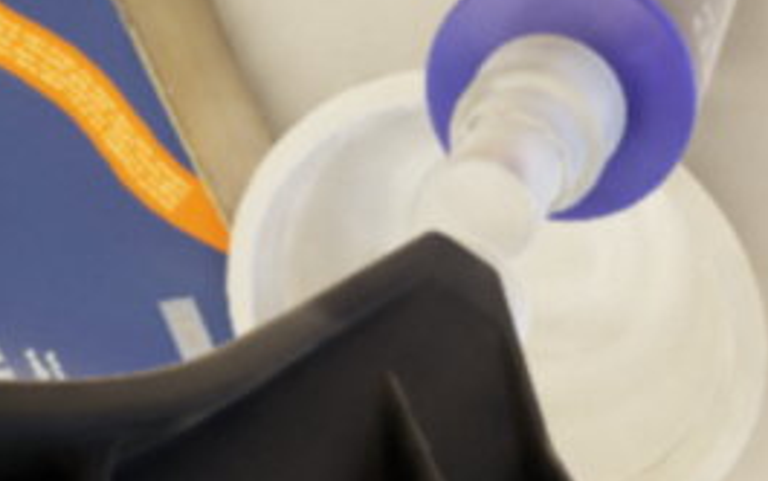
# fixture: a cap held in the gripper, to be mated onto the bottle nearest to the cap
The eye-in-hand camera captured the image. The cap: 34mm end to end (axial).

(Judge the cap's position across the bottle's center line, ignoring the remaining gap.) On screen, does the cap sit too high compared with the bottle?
No
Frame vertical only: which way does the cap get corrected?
Toward the top
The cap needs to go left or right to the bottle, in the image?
Left
